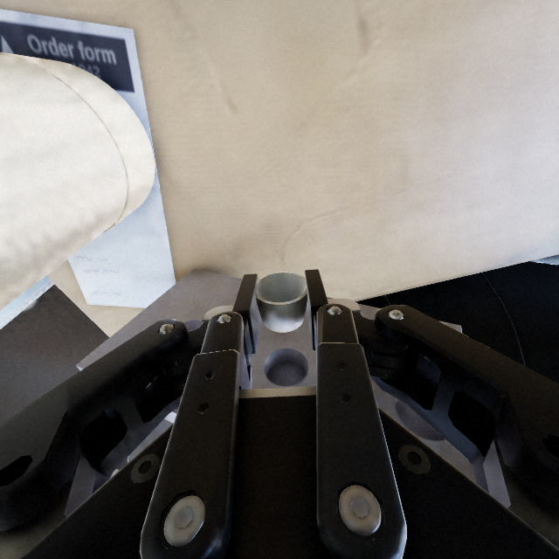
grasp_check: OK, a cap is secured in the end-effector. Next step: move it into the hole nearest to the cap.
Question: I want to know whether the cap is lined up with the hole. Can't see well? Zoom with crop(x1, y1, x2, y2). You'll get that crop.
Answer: crop(180, 260, 360, 440)
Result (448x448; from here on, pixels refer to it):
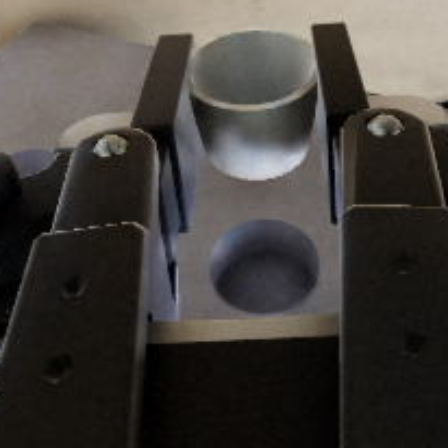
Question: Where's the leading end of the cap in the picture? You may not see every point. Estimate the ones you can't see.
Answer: (257, 144)
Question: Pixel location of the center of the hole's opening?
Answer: (263, 263)
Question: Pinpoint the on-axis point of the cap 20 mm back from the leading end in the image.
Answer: (251, 65)
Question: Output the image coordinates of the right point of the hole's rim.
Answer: (319, 259)
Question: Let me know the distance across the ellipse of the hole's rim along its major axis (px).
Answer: 111 px
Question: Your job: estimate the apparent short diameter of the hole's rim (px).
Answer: 95 px
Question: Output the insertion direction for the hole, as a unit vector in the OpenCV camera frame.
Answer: [0.06, 0.81, 0.58]
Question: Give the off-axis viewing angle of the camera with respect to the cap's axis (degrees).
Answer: 47°
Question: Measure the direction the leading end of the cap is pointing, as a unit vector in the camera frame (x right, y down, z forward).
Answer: [0.06, 0.82, 0.56]
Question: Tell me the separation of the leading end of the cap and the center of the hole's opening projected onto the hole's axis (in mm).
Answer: 32.0 mm
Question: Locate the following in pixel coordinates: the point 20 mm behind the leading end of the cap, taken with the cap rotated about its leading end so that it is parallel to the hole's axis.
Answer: (251, 67)
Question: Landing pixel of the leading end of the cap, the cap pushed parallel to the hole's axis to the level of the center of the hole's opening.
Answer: (264, 242)
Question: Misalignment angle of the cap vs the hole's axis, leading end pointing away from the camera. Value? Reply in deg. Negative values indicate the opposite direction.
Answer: -1
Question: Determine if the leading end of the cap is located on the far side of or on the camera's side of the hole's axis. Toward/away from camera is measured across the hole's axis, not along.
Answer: far side
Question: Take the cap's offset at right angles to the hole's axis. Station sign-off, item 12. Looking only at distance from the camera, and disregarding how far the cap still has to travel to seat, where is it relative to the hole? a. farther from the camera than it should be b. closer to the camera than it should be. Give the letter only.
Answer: a
